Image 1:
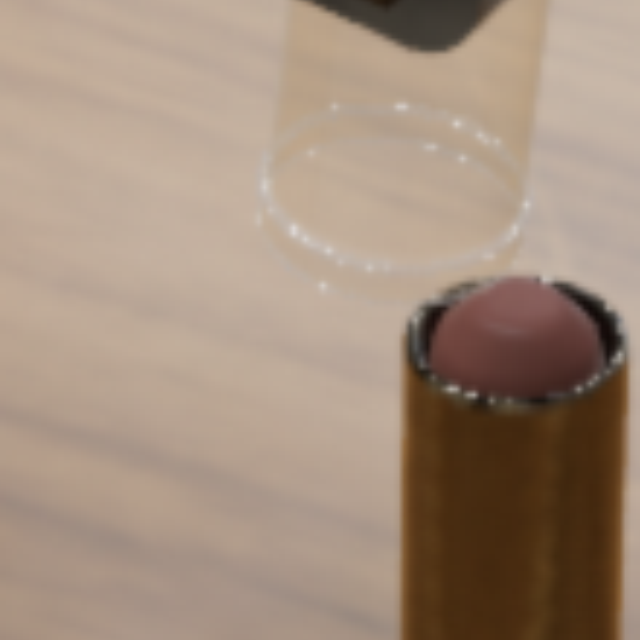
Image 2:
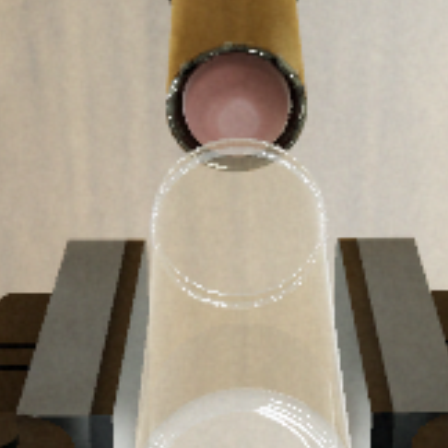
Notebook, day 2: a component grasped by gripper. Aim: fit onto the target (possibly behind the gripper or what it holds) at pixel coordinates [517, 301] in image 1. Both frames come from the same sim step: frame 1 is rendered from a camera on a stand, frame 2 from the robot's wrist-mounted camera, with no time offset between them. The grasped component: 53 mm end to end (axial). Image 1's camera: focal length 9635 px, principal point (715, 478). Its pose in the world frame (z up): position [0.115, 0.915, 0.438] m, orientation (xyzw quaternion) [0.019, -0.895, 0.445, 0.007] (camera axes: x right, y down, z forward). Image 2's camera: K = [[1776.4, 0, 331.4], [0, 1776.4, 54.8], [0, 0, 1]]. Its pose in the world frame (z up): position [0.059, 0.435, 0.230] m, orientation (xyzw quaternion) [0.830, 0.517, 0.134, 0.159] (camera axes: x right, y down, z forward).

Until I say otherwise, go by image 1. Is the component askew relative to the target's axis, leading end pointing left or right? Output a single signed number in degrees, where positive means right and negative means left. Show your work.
Leading end at (391, 222)
10 mm back along its center line: (405, 104)
If it were straight, that would be at (392, 100)
The difference has a component of 12.9 px right
At about 15.24 px/mm, that's 12.9 / 15.24 = 0.8 mm
Its rear end leans asin(0.8 / 10) = 5° that way, so its leading end points left
Answer: -5

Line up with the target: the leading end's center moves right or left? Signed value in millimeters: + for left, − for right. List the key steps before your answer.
Leading end at (391, 222), target at (517, 301)
Gap along the axis ≈ 3.0 mm
Pushed straight on, it lands at (390, 259)
Its miss has a component of 127.7 px left
Scale that way ≈ 15.08 px/mm
Offset = 127.7 / 15.08 = 8.5 mm
Answer: -8.5

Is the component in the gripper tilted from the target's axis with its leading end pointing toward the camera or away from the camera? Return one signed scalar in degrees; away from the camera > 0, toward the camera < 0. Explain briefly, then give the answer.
Leading end at (391, 222)
10 mm back along its center line: (405, 104)
If it were straight, that would be at (392, 100)
The difference has a component of 3.7 px toward the camera
At about 8.64 px/mm, that's 3.7 / 8.64 = 0.4 mm
Its rear end leans asin(0.4 / 10) = 2° that way, so its leading end points away from the camera
Answer: 2

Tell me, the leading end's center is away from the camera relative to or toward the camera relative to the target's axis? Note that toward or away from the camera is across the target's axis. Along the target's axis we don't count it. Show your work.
Image 1: leading end at (391, 222), target at (517, 301)
Image 2: leading end at (238, 217), target at (236, 122)
Let g be the gap along the axis, d the offset away from image 1's camera, and s the offset to the right in image 1
s ≈ -8.5 mm
In image 1 it looks 5.1 mm out along the axis: 0.81 g + 0.59 d = 5.1
In image 2 it looks 0.0 mm across the axis (right is positive): -0.88 d - 0.47 s = 0.0
Solving: g = 3.0 mm, d = 4.5 mm
Answer: away
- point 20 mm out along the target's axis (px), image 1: (523, 54)
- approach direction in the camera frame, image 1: [-0.03, 0.80, 0.60]
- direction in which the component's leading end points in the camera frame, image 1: [-0.11, 0.77, 0.63]
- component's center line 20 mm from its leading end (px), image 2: (240, 302)
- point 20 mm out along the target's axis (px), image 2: (238, 216)
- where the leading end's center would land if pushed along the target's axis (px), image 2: (238, 203)
